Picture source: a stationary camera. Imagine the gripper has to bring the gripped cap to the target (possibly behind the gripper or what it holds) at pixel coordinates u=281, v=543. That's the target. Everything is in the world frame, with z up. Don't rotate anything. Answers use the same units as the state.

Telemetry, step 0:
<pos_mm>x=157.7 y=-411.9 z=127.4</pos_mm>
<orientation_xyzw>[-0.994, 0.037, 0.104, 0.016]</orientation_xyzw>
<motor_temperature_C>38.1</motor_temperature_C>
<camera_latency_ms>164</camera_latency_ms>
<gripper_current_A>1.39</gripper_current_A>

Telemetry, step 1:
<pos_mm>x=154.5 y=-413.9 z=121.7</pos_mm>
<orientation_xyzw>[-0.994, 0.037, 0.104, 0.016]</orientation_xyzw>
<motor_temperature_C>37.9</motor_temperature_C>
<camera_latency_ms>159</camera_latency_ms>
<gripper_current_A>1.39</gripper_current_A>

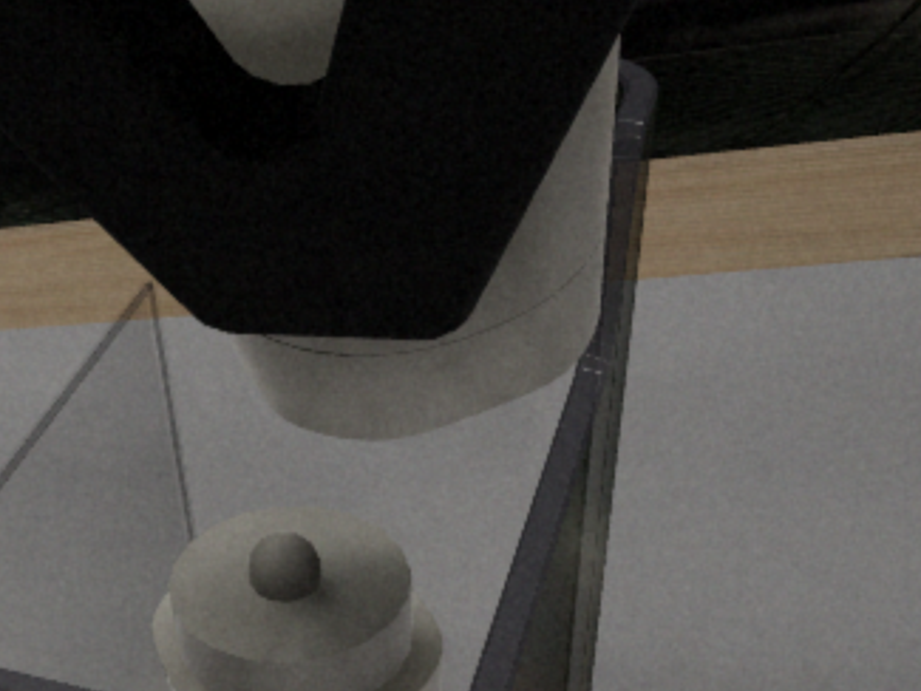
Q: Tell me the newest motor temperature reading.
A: 37.9 C
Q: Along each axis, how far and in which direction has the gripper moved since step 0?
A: x=-3.2 y=-2.0 z=-5.7
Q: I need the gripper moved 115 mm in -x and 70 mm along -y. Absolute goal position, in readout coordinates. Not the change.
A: x=39.5 y=-483.9 z=121.7
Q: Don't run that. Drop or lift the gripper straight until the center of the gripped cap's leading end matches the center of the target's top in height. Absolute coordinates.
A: x=154.5 y=-413.9 z=102.6
